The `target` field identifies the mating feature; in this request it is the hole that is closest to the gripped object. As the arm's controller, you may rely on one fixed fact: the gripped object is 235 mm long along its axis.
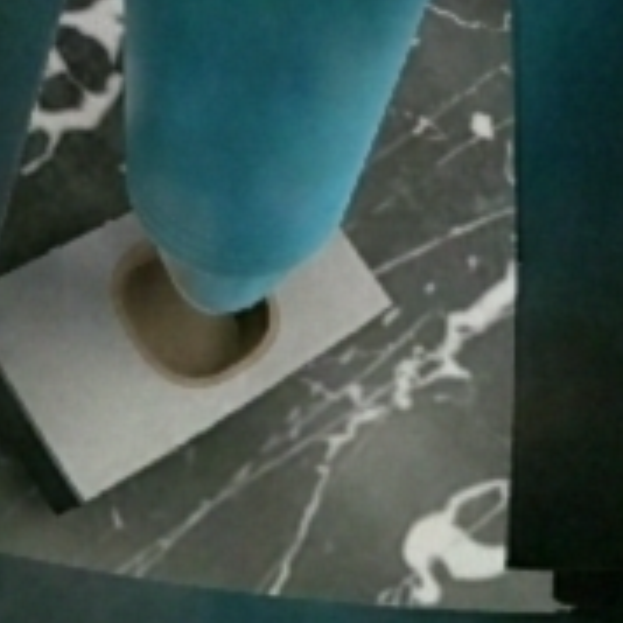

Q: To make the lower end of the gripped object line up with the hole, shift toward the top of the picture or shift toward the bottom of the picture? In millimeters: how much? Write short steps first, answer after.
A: Leading end at (220, 271), hole at (196, 302)
Gap along the axis ≈ 10.0 mm
Pushed straight in, it lands at (201, 288)
Its miss has a component of 14.8 px toward the top of the picture
Scale that way ≈ 5.24 px/mm
Offset = 14.8 / 5.24 = 2.8 mm
Answer: down, 2.8 mm
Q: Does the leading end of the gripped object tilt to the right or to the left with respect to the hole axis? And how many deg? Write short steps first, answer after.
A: Leading end at (220, 271)
50 mm back along its center line: (247, 133)
If it were straight, that would be at (343, 156)
The difference has a component of 91.5 px to the left
At about 6.94 px/mm, that's 91.5 / 6.94 = 13.2 mm
Its tail end leans asin(13.2 / 50) = 15° that way, so its leading end points to the right
Answer: right, 15°
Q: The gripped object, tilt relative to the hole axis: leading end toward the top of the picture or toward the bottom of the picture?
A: down
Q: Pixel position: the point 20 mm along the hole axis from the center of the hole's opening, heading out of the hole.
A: (235, 268)
